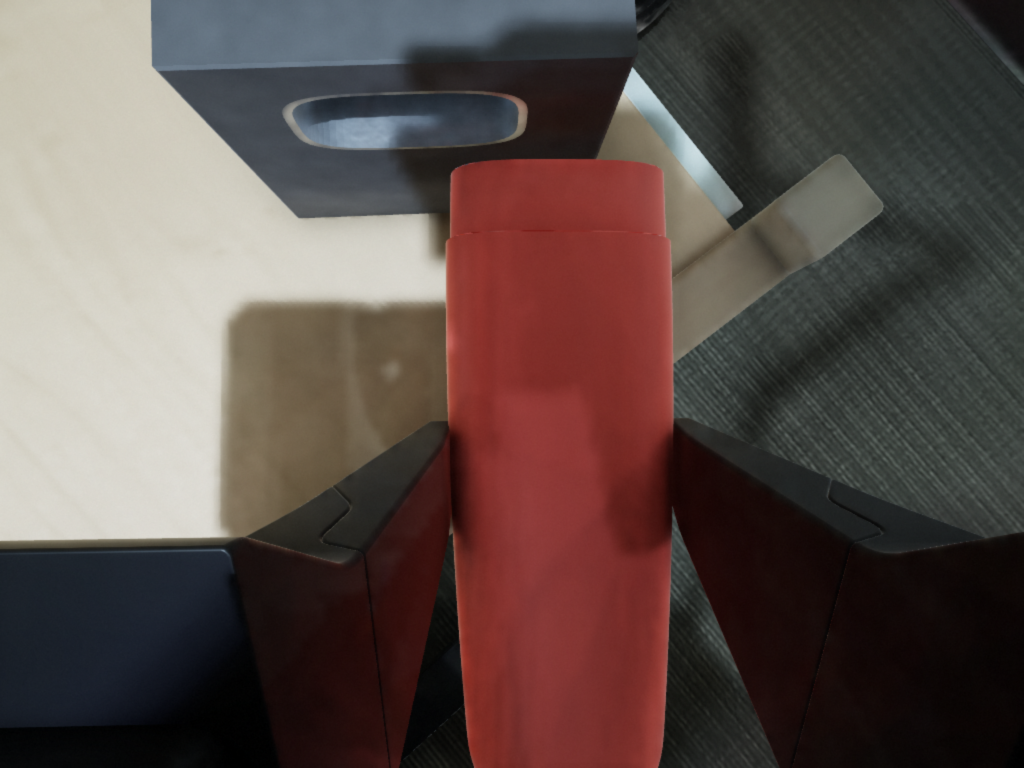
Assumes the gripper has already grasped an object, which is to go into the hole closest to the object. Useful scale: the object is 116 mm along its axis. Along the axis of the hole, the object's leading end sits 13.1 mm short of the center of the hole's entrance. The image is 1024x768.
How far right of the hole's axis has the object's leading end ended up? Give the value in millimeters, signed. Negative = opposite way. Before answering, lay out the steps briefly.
Leading end at (555,180), hole at (409,122)
Gap along the axis ≈ 13.1 mm
Pushed straight in, it lands at (552,115)
Its miss has a component of 143.0 px right
Scale that way ≈ 5.09 px/mm
Offset = 143.0 / 5.09 = 28.1 mm
Final answer: 28.1

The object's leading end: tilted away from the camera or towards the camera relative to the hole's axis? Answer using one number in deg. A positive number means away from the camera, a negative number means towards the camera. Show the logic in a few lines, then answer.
Leading end at (555,180)
50 mm back along its center line: (558,437)
If it were straight, that would be at (570,436)
The difference has a component of 1.0 px towards the camera
At about 0.65 px/mm, that's 1.0 / 0.65 = 1.5 mm
Its tail end leans asin(1.5 / 50) = 2° that way, so its leading end points away from the camera
Final answer: 2

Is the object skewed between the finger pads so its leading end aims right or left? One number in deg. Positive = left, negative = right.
0

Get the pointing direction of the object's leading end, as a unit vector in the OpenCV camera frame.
[0.00, -1.00, 0.09]
